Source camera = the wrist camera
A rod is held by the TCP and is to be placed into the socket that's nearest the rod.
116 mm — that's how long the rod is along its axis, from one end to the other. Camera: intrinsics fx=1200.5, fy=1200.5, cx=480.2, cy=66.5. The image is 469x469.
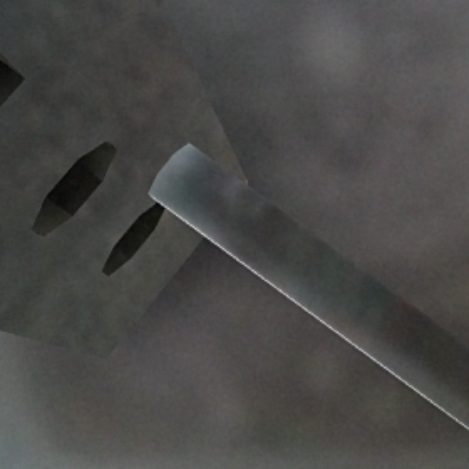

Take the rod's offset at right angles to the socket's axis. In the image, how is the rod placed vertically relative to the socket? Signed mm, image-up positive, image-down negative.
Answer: +4.8 mm

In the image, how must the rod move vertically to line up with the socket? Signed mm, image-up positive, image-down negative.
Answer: -4.8 mm

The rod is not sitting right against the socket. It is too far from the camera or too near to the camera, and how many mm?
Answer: Too far from the camera, by 2.8 mm.

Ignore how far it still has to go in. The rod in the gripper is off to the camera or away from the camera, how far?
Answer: Away from the camera, 2.8 mm.
